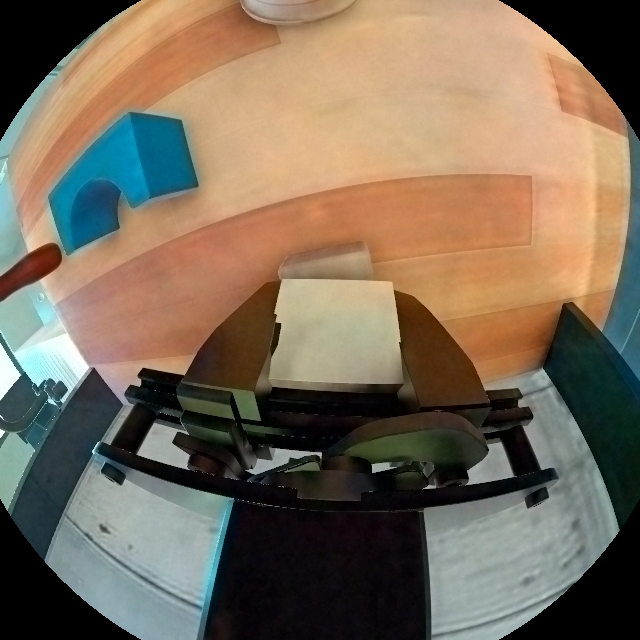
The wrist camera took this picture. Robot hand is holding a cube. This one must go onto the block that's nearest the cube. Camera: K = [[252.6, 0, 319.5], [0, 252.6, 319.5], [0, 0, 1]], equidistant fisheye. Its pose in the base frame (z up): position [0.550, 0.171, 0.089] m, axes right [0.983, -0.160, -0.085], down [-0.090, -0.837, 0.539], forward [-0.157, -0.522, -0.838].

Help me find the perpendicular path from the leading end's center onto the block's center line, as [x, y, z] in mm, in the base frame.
[-2.0, 0.5, 0.0]

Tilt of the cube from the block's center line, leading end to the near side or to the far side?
Near side

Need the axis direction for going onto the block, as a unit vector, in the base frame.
[0.00, 0.00, -1.00]

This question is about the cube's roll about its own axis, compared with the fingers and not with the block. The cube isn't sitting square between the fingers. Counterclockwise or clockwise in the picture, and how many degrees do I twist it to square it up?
Clockwise, 2°

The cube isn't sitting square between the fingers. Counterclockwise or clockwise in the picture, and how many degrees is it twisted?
Counterclockwise, 2°

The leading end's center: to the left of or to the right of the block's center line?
Right

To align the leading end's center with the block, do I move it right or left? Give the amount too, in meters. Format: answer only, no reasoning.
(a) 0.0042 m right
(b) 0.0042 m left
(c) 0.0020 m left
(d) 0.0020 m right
c

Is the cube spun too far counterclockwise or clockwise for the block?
Clockwise

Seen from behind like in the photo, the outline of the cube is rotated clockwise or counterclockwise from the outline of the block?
clockwise

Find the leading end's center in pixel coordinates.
(336, 312)

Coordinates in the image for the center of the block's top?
(331, 300)

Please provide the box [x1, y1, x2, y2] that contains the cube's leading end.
[281, 278, 392, 338]

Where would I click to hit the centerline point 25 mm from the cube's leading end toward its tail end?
(333, 390)

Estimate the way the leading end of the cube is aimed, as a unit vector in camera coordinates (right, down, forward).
[0.07, -0.81, 0.58]

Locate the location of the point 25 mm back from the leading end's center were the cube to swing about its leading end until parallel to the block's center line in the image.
(333, 369)

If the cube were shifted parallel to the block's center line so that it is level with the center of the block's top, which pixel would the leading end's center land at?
(337, 301)
